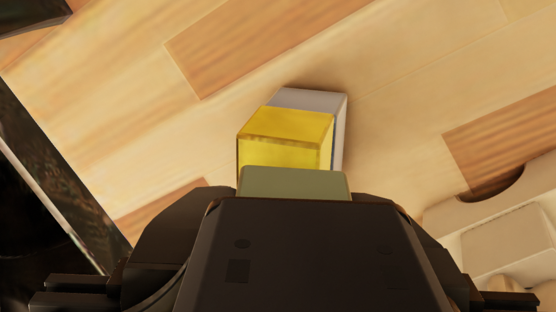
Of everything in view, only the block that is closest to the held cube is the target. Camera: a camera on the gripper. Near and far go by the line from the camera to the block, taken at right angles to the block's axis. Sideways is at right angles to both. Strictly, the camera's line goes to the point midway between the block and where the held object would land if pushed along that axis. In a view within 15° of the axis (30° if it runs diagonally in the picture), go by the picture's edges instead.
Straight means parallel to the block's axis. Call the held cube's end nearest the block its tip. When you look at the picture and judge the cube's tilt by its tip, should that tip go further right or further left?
The tip should go further right.
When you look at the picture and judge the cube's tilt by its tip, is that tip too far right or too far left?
The tip is too far left.
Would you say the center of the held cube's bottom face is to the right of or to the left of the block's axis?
Right
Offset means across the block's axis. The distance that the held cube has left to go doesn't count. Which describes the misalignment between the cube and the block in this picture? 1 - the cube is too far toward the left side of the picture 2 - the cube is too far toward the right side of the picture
2
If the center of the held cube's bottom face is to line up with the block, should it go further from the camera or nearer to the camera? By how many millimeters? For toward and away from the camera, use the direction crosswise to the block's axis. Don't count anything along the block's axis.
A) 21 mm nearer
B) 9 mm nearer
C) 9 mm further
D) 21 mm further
D
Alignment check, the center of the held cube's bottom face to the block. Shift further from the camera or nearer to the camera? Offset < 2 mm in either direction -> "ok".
Further
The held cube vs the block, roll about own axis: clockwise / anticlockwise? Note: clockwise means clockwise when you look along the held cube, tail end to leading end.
Clockwise
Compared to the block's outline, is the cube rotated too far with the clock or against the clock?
with
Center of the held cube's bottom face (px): (290, 210)
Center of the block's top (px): (274, 218)
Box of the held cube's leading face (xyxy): [238, 162, 346, 253]
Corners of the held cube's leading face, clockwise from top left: (241, 162), (346, 169), (334, 253), (238, 247)
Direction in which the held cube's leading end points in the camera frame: [0.01, -0.46, 0.89]
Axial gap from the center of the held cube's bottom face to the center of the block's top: 21 mm
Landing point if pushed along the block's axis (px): (305, 176)
